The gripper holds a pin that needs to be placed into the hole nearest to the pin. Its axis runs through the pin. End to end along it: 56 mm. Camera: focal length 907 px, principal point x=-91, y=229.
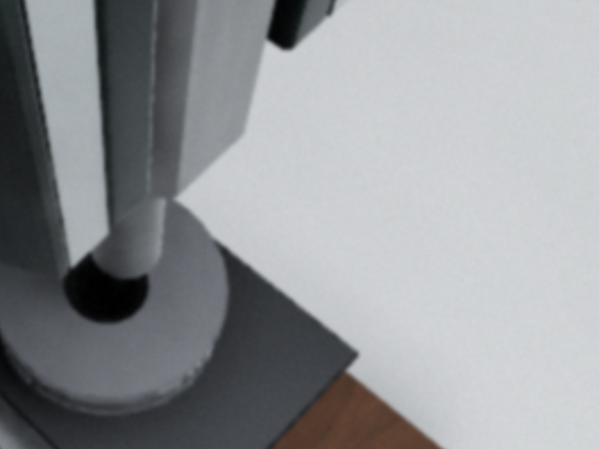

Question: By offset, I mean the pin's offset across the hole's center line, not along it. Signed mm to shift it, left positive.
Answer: 1.7 mm
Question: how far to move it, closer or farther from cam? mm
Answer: farther, 1.2 mm
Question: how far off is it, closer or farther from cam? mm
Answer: closer, 1.2 mm
